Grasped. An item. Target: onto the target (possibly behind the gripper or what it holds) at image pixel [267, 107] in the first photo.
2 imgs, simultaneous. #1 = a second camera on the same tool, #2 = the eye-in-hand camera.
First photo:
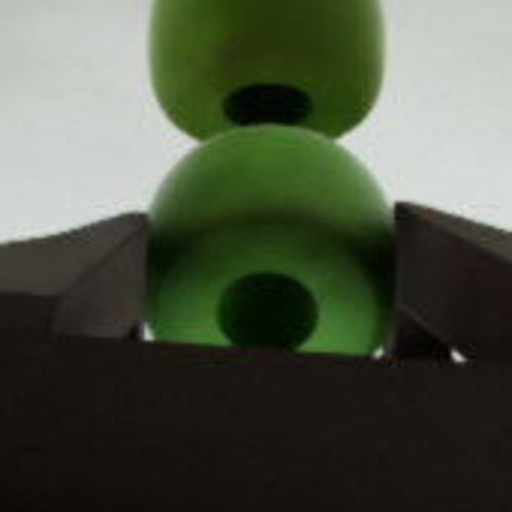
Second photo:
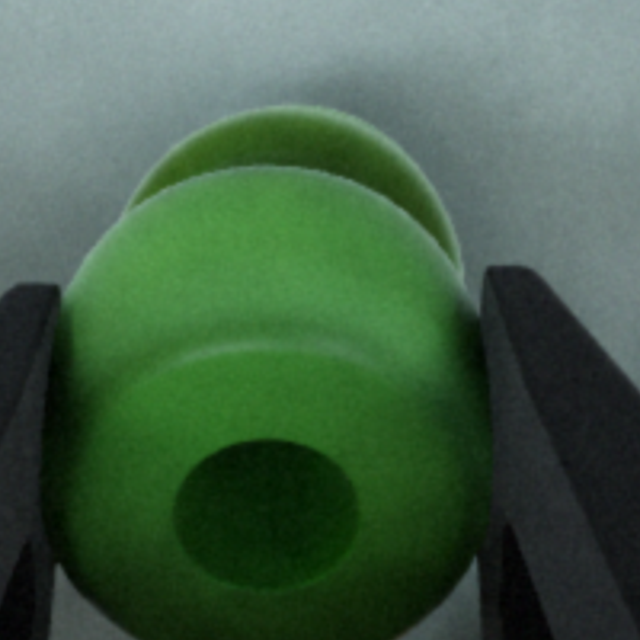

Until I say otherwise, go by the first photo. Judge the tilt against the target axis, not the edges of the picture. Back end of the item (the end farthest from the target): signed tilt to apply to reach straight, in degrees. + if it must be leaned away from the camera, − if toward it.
29°
